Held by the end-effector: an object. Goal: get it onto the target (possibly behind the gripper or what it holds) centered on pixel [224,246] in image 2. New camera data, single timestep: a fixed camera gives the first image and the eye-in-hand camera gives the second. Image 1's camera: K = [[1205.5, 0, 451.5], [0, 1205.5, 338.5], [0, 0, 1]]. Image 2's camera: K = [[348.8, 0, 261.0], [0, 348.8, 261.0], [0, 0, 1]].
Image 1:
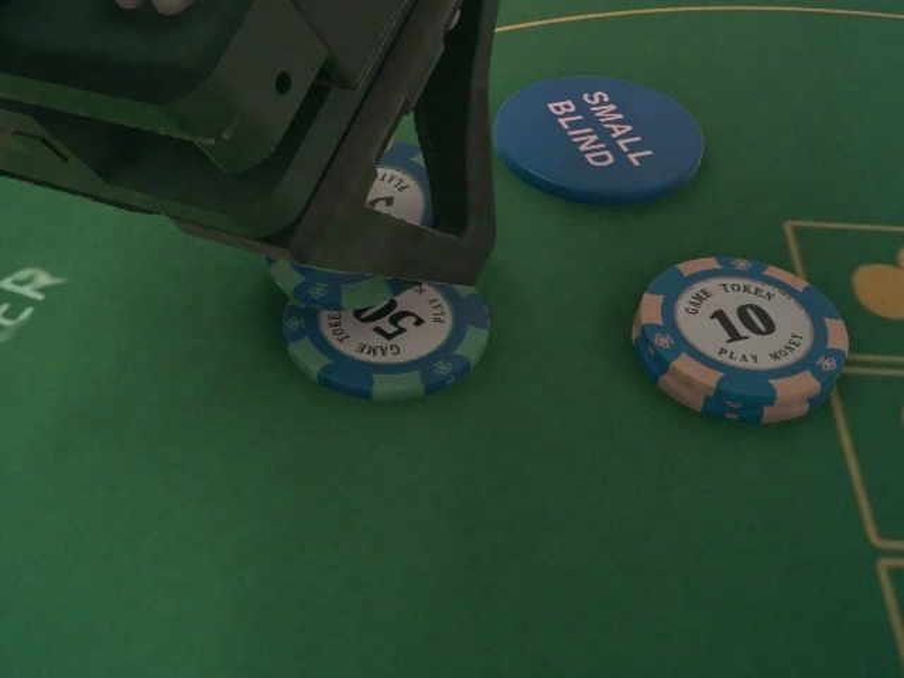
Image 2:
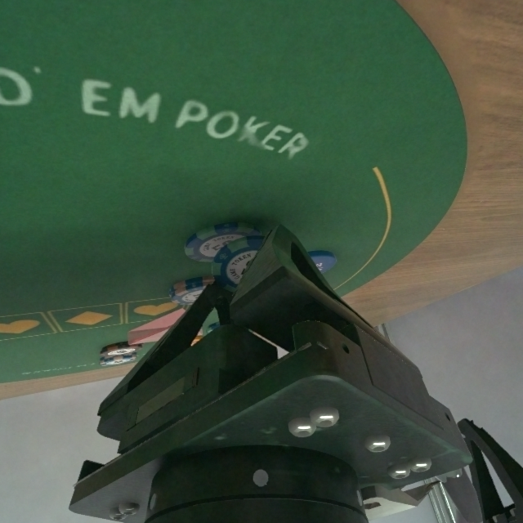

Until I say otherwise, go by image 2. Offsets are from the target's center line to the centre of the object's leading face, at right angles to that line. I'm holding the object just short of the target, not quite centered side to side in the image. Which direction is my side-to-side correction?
Leftward.
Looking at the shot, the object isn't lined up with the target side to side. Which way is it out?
Right
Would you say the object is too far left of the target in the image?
No
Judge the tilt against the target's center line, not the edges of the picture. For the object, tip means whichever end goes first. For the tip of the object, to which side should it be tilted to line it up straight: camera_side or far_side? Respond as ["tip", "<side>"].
["tip", "camera_side"]
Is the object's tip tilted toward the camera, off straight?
No.
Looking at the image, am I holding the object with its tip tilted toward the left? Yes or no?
No
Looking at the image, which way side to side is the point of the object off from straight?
Right
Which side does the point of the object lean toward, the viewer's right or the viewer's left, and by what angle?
The viewer's right, 3°
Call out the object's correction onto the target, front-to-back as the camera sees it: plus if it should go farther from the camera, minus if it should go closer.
+1 mm
